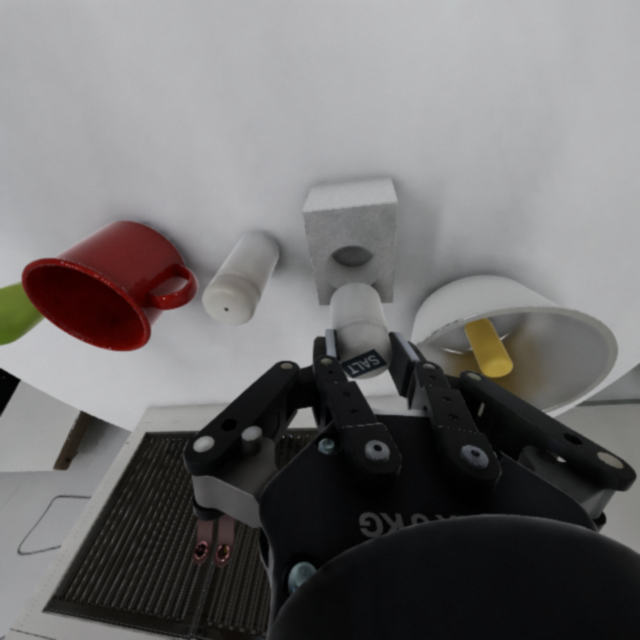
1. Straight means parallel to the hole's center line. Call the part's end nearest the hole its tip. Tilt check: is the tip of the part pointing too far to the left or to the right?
left
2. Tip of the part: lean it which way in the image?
Right
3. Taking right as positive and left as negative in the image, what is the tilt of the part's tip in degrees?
-5°
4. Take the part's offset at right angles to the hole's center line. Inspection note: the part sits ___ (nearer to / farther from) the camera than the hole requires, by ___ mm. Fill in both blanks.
Farther from, 23.2 mm
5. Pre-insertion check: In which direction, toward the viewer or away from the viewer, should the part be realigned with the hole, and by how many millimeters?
Toward the viewer, 23.2 mm
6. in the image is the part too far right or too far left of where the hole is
too far right
